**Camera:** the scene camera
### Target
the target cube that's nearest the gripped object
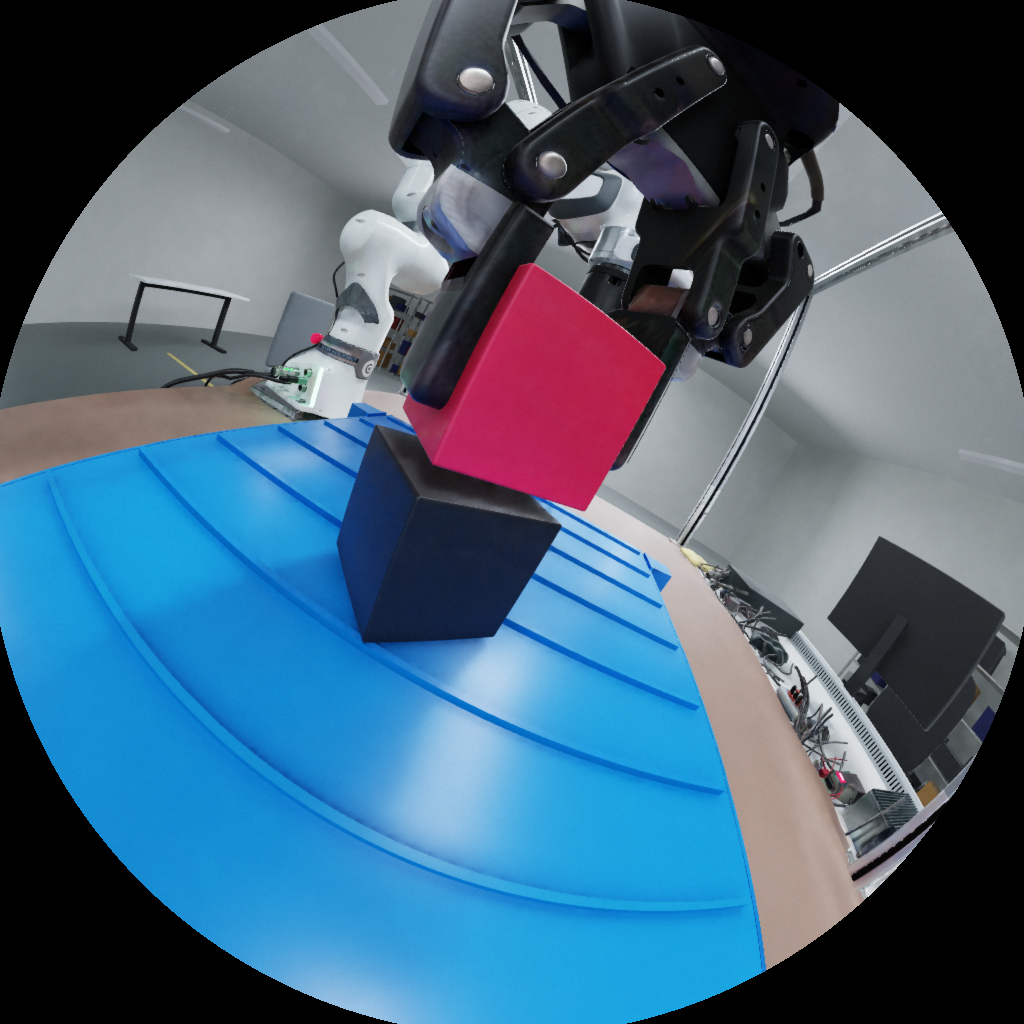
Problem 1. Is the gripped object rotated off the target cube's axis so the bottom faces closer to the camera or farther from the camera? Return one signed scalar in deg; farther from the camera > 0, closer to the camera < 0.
0

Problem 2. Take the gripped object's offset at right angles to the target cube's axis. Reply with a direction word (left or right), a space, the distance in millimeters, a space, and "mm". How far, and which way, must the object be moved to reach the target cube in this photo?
left 3 mm

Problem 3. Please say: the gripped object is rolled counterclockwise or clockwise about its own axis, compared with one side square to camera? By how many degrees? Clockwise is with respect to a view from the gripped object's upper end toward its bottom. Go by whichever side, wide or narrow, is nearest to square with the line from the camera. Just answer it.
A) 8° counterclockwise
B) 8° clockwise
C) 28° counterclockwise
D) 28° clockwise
C

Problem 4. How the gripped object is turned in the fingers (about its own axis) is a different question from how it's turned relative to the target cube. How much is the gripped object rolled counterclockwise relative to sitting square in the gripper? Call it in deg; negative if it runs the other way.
-2

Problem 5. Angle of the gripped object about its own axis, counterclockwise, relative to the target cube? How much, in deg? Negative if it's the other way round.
-7

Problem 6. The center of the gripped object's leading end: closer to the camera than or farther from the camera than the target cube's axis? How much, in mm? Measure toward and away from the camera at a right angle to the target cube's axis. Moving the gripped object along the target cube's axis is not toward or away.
Farther, 1 mm

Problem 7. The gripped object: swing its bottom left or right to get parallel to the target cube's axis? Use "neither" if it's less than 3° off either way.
neither

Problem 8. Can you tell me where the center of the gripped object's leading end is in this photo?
(486, 455)

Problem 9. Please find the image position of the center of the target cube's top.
(464, 471)

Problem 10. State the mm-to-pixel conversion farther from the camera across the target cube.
1.3

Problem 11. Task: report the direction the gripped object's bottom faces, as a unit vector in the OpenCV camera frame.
[-0.45, 0.83, 0.32]

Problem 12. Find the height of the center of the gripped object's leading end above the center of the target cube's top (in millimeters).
5 mm

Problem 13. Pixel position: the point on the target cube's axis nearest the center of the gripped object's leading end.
(474, 450)

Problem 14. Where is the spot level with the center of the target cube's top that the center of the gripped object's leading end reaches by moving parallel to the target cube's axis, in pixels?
(476, 475)

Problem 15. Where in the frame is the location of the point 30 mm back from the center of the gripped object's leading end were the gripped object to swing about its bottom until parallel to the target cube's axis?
(549, 333)
